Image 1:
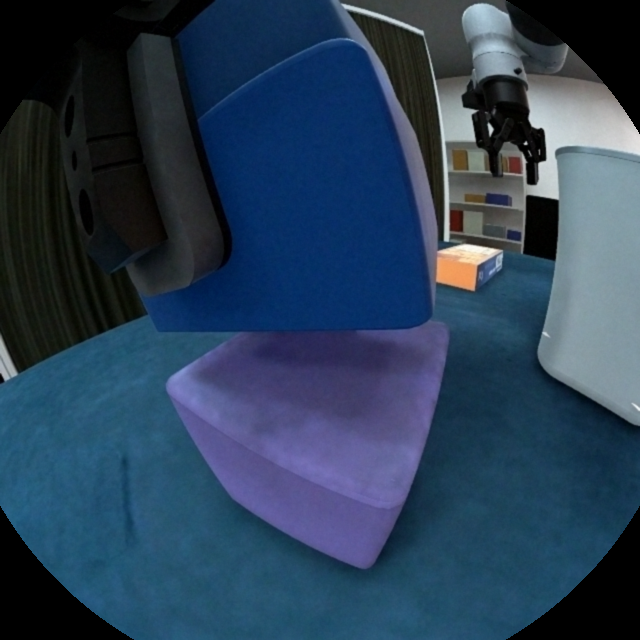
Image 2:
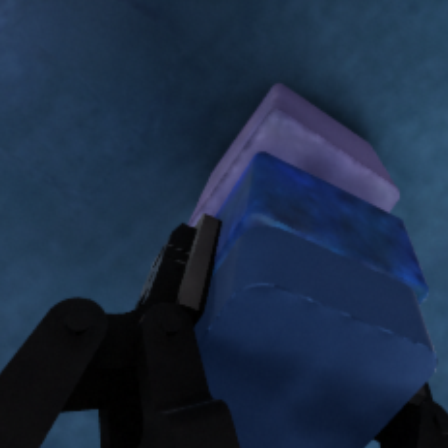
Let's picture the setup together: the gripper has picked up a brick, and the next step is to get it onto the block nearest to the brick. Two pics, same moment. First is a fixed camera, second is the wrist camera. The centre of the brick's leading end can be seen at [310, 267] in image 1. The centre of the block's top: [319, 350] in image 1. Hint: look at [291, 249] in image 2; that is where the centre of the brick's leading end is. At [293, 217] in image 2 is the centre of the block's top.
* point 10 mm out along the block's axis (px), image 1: [316, 319]
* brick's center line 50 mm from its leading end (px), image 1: [255, 92]
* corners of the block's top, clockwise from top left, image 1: [162, 378], [292, 298], [449, 321], [398, 499]
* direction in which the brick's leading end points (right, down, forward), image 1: [0.27, 0.87, 0.41]
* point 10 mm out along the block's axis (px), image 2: [294, 229]
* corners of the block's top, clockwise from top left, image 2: [273, 110], [402, 196], [312, 316], [181, 240]
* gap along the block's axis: 24.2 mm
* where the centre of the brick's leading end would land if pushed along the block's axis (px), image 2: [290, 218]
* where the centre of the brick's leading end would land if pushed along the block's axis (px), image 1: [318, 348]
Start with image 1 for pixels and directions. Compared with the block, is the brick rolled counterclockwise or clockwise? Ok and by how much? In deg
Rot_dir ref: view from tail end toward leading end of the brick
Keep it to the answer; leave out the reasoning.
counterclockwise, 4 degrees
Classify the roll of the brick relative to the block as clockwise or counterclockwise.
counterclockwise
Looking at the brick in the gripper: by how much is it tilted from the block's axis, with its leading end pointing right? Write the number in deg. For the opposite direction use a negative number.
+11
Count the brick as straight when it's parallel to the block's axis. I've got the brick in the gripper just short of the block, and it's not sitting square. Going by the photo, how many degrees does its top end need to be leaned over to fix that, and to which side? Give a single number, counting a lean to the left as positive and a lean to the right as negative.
-11°
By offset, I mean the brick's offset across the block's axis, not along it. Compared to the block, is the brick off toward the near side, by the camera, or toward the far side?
Toward the far side, 1.2 mm.
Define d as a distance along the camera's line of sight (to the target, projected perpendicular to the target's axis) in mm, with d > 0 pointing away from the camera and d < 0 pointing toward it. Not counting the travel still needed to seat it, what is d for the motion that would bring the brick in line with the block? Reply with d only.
-1.2
